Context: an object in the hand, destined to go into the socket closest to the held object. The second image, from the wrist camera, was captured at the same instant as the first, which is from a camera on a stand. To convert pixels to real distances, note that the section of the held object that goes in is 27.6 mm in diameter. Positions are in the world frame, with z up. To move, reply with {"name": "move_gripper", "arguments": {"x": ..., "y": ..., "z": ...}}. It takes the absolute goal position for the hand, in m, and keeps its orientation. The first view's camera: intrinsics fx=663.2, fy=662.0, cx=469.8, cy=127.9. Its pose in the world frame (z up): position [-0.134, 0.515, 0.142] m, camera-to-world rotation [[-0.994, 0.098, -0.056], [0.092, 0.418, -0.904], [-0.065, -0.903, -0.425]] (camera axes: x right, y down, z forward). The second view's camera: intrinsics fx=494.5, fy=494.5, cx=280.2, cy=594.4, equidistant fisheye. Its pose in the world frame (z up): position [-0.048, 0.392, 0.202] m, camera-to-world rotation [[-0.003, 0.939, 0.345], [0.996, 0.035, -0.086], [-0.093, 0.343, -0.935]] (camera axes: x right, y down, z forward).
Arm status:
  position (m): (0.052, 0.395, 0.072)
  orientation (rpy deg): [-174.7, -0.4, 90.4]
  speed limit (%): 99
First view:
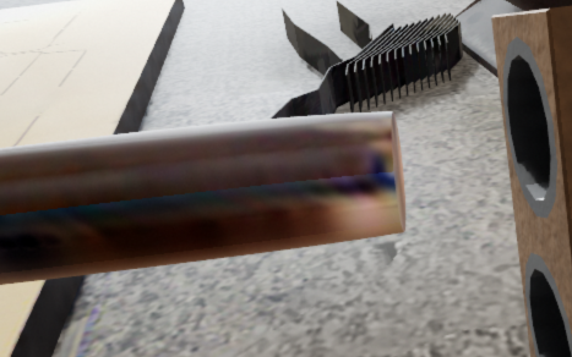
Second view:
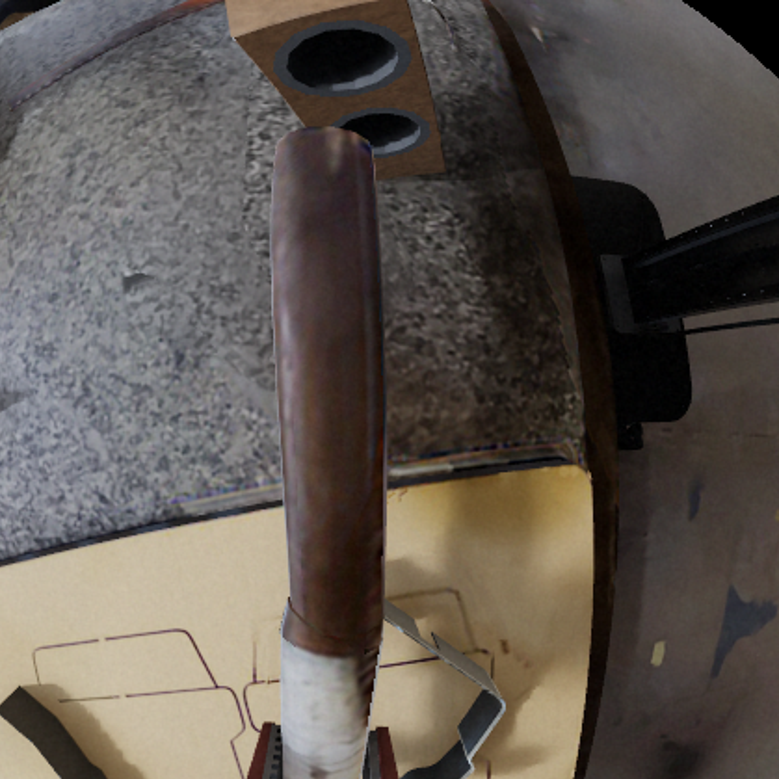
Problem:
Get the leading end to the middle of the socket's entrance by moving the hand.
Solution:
{"name": "move_gripper", "arguments": {"x": 0.026, "y": 0.401, "z": 0.082}}
